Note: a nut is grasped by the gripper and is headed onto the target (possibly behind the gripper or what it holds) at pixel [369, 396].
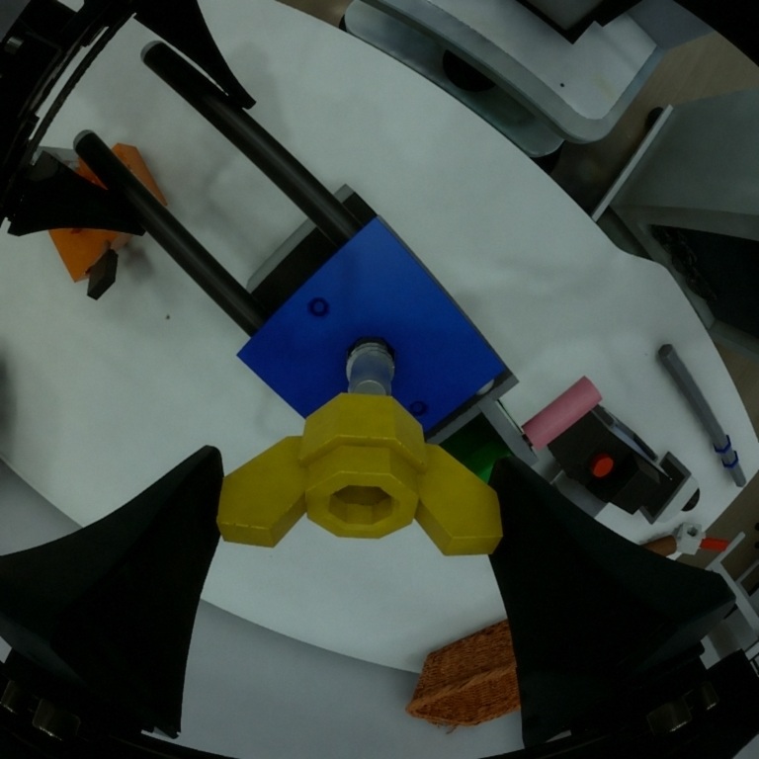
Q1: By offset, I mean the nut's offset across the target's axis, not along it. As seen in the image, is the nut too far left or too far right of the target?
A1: Too far left

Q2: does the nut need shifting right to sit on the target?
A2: yes

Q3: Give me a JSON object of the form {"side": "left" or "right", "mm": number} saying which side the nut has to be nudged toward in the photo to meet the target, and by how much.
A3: {"side": "right", "mm": 1.8}

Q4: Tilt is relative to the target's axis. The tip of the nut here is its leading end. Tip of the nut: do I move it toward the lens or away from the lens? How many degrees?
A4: Away from the lens, 10°

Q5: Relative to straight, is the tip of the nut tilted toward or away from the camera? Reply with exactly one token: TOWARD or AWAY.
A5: TOWARD

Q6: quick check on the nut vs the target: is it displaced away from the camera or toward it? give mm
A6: away from the camera, 2.3 mm

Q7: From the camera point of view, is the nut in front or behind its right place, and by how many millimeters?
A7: Behind, 2.3 mm

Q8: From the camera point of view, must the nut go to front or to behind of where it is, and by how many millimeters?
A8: To front, 2.3 mm
